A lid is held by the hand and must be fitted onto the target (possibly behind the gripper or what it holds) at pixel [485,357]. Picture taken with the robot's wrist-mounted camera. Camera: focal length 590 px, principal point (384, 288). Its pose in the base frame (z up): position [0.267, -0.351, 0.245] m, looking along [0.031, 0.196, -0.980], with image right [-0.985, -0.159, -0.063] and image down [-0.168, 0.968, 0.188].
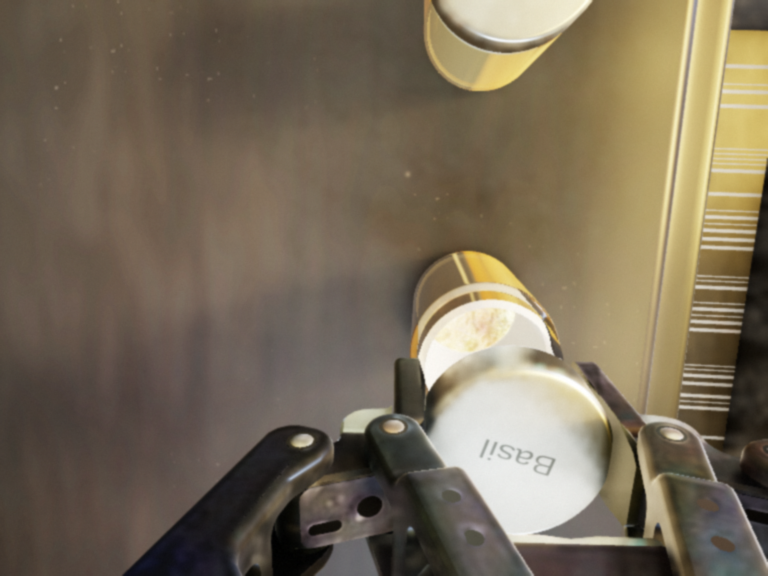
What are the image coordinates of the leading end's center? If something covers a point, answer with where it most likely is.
(506, 426)
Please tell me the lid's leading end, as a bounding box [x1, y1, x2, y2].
[418, 344, 595, 501]
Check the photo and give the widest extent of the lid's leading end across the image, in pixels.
178 px
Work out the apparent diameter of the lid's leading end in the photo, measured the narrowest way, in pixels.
155 px
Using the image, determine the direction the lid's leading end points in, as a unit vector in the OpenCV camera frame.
[0.02, -0.29, 0.96]
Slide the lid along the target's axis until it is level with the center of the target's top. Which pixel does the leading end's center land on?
(494, 389)
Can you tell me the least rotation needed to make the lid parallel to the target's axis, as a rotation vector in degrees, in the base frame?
[6, 3, 0]
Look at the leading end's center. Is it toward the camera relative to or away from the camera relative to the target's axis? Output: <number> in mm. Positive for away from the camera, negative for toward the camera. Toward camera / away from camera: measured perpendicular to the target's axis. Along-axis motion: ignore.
+10.0
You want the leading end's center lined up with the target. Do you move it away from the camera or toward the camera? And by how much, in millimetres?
toward, 10.0 mm
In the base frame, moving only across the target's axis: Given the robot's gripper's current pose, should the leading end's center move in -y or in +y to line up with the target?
-y
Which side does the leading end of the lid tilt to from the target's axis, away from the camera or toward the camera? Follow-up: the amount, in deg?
toward, 7°
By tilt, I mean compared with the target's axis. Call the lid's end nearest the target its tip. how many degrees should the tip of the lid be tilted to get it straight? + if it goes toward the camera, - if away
-7°
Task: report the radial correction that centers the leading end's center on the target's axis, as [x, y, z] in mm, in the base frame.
[4.4, -9.0, 0.0]
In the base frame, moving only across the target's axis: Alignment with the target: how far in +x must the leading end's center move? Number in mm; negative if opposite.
+4.4
